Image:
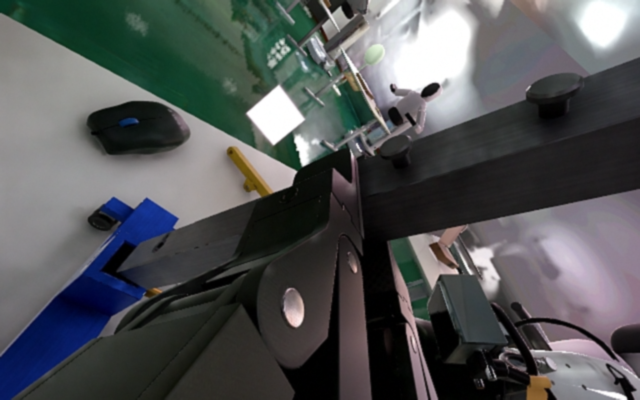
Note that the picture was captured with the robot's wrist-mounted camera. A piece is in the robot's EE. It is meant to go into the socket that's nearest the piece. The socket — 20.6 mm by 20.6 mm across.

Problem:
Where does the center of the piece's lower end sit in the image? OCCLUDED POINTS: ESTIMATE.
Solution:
[143, 265]

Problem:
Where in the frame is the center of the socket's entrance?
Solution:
[130, 263]

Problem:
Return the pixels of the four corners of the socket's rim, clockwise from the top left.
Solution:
[124, 240], [157, 258], [137, 287], [99, 270]

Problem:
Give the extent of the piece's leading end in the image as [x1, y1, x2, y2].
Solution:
[114, 241, 168, 290]

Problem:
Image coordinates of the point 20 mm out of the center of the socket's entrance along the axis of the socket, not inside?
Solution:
[146, 251]

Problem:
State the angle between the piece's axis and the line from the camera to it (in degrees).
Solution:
27°

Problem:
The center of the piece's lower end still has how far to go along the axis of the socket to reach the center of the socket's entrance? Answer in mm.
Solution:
13.0 mm

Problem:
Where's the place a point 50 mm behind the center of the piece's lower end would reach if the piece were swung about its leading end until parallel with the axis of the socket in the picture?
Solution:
[192, 231]

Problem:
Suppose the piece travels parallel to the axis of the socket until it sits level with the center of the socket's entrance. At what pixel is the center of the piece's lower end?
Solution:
[133, 273]

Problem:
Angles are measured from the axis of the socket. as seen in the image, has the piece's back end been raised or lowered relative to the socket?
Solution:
it's been lowered.

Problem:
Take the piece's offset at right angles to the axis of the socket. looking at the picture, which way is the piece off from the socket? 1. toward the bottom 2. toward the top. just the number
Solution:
1

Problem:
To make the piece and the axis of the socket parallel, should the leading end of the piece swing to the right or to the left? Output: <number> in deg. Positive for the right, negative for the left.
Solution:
8

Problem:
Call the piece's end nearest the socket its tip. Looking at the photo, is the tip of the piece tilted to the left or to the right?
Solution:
To the left.

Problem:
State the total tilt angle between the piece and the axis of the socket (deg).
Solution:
11°
